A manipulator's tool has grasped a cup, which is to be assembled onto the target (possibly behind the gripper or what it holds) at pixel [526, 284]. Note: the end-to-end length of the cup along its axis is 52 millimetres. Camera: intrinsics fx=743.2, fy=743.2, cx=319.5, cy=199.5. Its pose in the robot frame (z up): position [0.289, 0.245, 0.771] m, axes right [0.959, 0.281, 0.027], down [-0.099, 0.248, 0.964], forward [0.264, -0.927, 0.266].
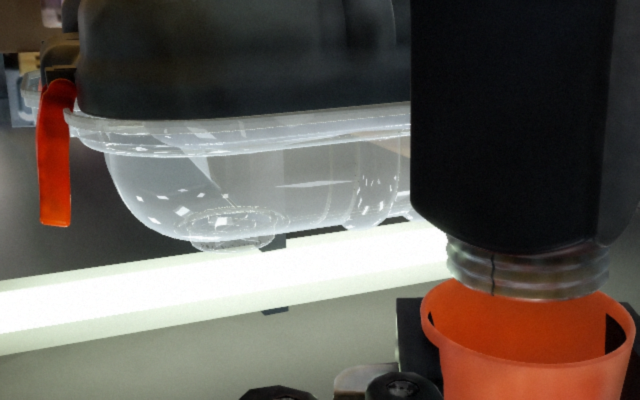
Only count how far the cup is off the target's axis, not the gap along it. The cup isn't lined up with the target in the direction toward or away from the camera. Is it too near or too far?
Too near
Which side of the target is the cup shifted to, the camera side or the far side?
The camera side, 3 mm.
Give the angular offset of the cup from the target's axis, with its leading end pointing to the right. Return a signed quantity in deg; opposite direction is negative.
1
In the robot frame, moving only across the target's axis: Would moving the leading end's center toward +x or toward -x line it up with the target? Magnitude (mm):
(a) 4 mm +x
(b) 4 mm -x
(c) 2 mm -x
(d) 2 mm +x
d
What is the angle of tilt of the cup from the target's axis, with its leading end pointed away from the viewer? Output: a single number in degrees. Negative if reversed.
-2
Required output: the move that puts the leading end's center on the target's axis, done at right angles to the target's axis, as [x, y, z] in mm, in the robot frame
[1.7, -2.6, 0.0]
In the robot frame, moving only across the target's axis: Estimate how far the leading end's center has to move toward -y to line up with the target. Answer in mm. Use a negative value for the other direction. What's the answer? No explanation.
3
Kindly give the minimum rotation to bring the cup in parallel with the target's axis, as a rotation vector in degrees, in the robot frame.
[-2, -1, 0]
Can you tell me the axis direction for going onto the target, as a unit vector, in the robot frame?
[0.00, 0.00, -1.00]
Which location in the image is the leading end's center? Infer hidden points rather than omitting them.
[524, 310]
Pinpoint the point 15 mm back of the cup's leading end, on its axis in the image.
[520, 377]
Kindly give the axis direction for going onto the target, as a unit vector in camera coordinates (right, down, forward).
[-0.03, -0.96, -0.27]
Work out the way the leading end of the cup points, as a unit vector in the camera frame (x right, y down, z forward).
[-0.03, -0.95, -0.30]
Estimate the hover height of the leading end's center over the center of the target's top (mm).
4 mm
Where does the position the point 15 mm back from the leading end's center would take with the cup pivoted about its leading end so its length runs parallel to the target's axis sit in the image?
[521, 379]
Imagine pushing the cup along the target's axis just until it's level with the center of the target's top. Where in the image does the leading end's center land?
[525, 290]
